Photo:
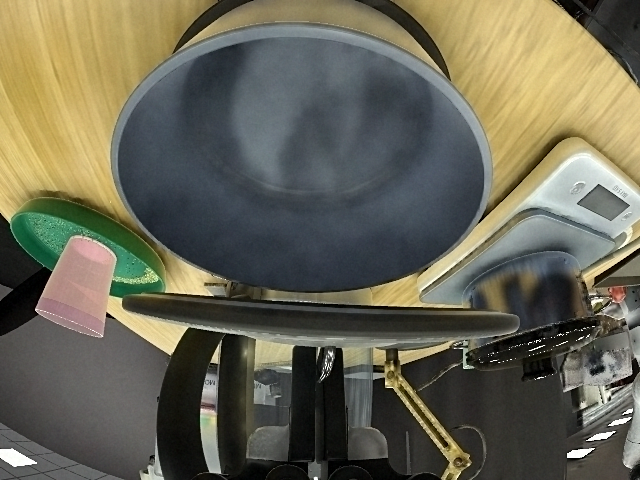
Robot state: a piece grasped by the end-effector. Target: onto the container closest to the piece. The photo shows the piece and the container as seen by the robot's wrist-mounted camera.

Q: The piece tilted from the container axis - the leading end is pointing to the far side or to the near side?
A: Near side
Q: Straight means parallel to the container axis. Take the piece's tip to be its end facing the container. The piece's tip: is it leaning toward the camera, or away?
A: toward
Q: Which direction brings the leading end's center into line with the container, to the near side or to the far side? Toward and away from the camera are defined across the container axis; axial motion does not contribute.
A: Near side
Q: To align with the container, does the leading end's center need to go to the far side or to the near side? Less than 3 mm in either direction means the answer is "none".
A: Near side
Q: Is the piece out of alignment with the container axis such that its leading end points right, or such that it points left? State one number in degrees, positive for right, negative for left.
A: 1
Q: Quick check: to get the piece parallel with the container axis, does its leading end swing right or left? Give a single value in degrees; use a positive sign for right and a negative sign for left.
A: -1
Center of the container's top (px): [296, 223]
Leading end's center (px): [320, 314]
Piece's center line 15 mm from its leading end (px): [318, 359]
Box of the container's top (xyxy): [109, 27, 494, 293]
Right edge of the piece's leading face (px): [481, 315]
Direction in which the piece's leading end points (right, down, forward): [0.05, -0.96, 0.27]
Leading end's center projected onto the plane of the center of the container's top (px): [322, 250]
